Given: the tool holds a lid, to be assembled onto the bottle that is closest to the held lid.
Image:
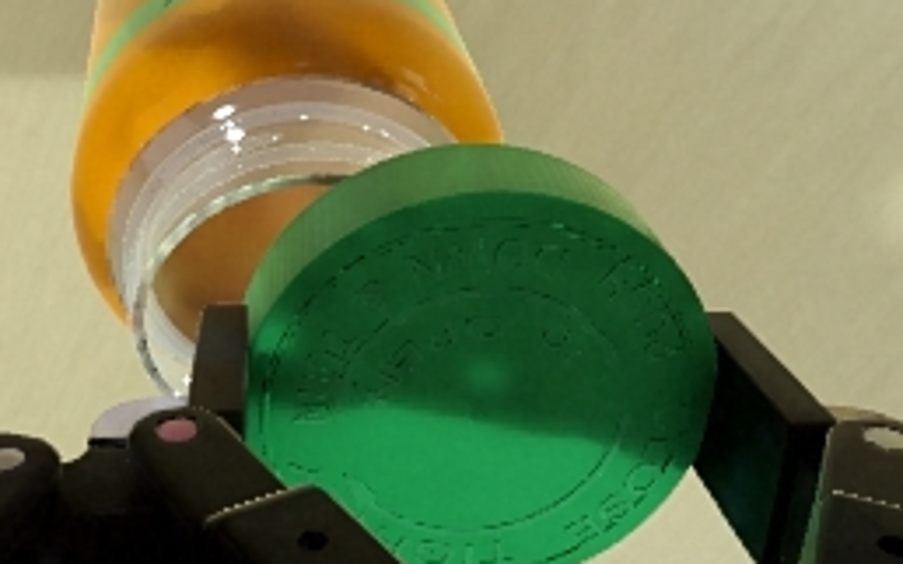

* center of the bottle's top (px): (309, 325)
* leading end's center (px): (455, 351)
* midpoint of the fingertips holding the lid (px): (453, 346)
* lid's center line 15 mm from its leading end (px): (473, 404)
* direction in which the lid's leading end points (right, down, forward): [-0.03, -0.46, 0.89]
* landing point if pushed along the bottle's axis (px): (434, 287)

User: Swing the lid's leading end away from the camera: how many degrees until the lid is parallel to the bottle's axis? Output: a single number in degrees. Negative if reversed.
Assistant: -11

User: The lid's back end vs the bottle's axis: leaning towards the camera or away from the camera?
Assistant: towards

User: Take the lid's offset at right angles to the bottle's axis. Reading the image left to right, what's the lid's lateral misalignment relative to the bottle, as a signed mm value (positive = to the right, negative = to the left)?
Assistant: +22.7 mm

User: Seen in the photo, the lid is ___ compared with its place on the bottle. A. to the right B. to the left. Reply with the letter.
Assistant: A

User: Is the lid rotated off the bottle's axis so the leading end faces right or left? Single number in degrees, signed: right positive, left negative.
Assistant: 1

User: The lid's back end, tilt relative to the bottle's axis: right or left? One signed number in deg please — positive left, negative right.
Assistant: 1
